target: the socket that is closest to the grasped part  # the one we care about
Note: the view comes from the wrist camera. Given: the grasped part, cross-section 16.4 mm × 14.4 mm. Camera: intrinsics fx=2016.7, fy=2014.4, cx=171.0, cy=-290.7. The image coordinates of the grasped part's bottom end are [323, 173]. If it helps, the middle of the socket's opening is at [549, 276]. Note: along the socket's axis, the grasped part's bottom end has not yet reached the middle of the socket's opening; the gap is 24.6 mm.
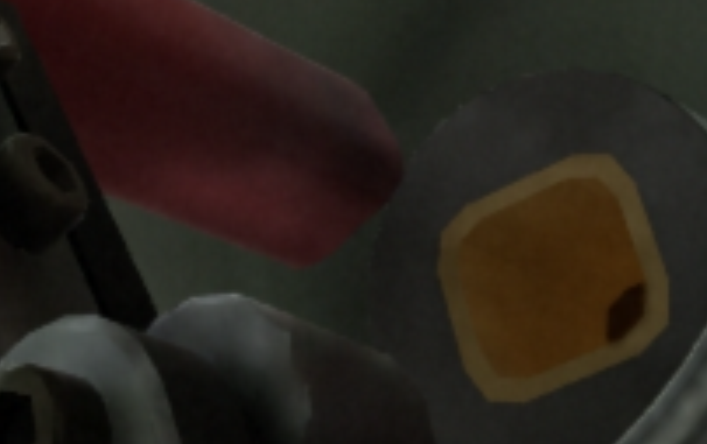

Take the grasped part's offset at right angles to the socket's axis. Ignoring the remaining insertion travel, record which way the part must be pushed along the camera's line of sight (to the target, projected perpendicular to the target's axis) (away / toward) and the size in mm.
Toward, 13 mm

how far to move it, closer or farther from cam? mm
closer, 13 mm

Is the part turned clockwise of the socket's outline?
No.

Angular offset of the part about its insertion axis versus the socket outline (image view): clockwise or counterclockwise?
counterclockwise

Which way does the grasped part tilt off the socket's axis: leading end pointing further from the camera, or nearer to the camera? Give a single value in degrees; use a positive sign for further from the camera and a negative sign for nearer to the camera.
-2

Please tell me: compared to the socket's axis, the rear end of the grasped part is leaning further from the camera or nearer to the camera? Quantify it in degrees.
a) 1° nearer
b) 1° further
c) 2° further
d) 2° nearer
c

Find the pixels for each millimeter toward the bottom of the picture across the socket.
10.1

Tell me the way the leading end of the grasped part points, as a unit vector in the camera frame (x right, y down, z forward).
[0.62, 0.41, 0.67]

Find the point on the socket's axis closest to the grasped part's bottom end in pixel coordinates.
[424, 218]

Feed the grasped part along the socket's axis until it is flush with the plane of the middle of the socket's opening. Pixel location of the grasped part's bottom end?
[450, 232]
